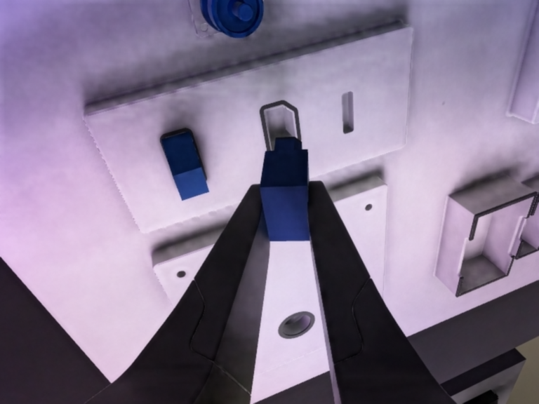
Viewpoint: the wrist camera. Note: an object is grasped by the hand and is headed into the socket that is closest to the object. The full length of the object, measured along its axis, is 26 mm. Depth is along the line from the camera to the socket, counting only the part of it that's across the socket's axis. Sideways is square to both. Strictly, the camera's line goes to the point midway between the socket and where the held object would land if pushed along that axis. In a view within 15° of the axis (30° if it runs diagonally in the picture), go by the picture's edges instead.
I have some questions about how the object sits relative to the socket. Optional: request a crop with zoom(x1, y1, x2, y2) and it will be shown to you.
zoom(210, 50, 400, 240)
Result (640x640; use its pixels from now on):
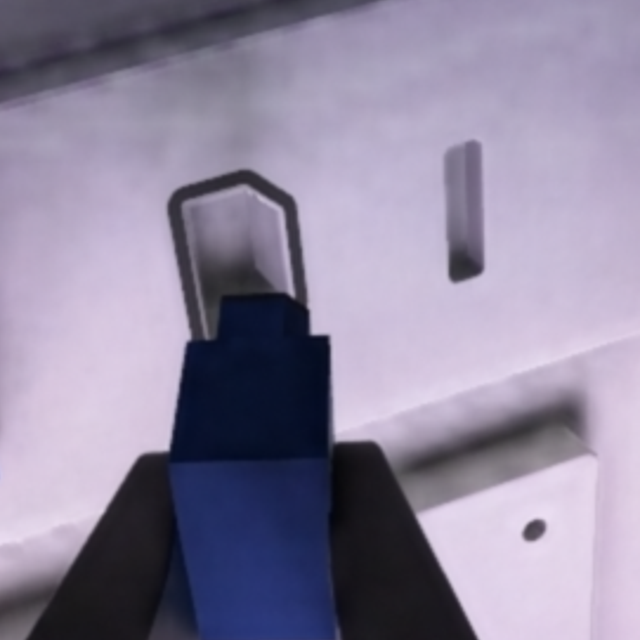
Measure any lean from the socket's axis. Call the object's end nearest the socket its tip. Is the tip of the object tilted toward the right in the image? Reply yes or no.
yes
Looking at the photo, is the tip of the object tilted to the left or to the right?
To the right.
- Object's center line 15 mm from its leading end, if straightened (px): (334, 441)
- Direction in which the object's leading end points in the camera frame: [0.08, -0.69, 0.72]
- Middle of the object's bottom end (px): (271, 366)
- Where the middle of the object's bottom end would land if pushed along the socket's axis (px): (204, 287)
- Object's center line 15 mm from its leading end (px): (264, 469)
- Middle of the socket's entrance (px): (243, 273)
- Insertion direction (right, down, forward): [-0.32, -0.53, 0.79]
